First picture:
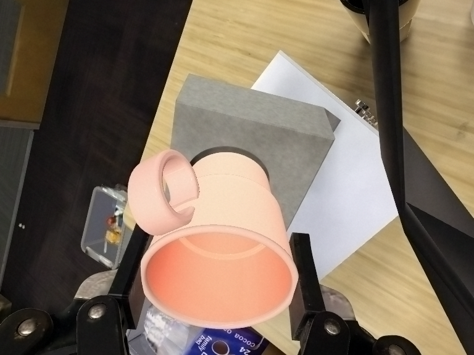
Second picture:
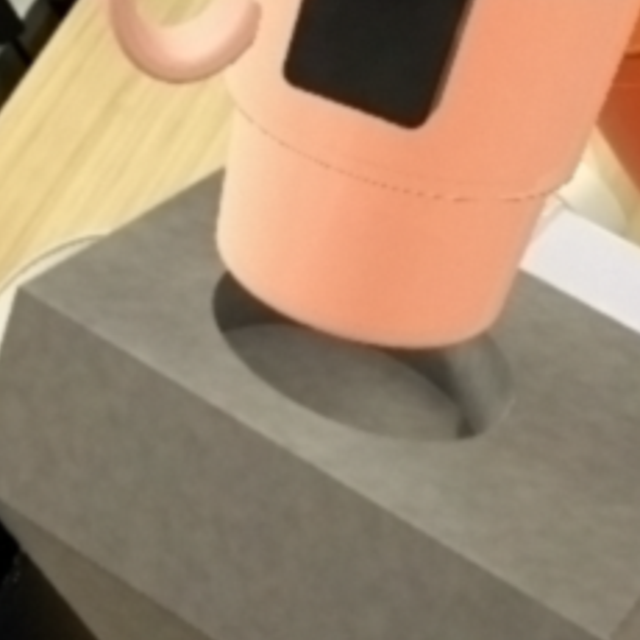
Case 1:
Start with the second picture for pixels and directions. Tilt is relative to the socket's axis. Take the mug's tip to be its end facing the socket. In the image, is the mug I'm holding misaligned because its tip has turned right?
Yes
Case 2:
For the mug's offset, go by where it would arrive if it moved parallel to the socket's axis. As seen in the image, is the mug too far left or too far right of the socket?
Too far left
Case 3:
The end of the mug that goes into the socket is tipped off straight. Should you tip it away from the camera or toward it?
away
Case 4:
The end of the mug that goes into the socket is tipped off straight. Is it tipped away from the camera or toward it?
toward
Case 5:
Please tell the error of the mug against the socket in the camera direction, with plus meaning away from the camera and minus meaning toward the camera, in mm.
+1.3 mm
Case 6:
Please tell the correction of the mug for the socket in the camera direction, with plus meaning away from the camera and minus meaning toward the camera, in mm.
-1.3 mm
